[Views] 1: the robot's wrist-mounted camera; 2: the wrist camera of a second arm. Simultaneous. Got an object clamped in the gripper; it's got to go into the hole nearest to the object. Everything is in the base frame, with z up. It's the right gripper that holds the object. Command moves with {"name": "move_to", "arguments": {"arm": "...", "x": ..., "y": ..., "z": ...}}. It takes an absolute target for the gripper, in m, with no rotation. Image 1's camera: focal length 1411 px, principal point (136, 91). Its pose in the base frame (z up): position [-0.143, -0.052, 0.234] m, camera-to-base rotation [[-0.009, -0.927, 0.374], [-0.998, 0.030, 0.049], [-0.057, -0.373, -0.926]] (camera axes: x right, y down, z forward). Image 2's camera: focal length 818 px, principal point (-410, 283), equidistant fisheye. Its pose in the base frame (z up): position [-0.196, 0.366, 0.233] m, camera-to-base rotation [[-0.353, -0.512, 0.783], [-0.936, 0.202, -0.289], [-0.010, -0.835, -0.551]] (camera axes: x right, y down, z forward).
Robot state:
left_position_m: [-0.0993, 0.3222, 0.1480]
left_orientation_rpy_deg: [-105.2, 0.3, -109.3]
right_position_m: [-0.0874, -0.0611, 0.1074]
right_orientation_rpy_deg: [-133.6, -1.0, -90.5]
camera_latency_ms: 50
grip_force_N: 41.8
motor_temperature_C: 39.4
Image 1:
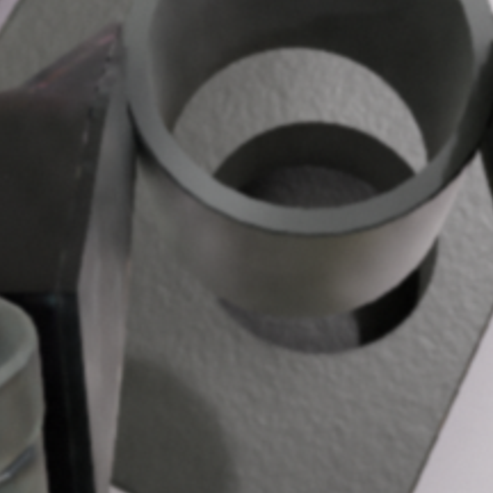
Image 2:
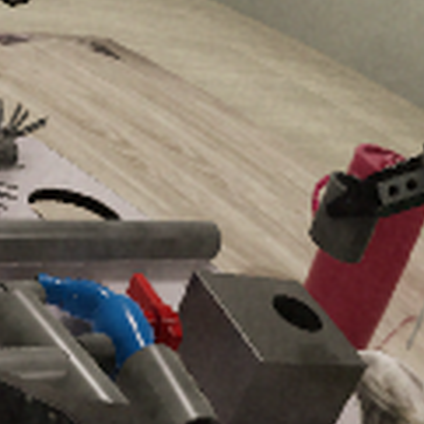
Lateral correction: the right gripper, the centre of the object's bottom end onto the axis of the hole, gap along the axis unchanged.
{"name": "move_to", "arguments": {"arm": "right", "x": -0.0818, "y": -0.0663, "z": 0.1074}}

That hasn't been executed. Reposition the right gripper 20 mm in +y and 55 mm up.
{"name": "move_to", "arguments": {"arm": "right", "x": -0.0874, "y": -0.0411, "z": 0.1624}}
